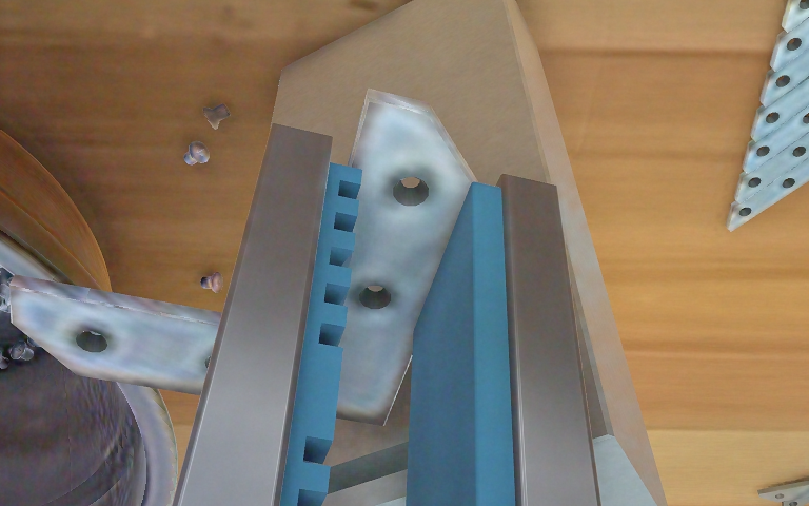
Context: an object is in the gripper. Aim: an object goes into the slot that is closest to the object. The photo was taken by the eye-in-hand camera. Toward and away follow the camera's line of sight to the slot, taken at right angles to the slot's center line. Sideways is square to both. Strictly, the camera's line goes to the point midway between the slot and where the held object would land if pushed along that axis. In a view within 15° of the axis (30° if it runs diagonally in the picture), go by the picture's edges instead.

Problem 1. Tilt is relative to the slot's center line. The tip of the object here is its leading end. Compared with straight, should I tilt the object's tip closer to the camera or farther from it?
Farther from the camera.
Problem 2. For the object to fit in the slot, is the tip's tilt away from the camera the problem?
No
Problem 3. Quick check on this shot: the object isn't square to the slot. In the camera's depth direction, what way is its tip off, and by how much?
Toward the camera, 2°
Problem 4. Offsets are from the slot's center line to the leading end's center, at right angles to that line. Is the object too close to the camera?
No.
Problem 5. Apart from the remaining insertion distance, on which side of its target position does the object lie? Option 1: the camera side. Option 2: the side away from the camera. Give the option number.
2
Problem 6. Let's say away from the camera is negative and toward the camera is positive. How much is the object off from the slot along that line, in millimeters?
-3.8 mm
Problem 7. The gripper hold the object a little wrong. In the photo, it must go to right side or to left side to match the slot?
Left side
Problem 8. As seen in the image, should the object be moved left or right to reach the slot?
Left
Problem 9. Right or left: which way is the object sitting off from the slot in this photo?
right
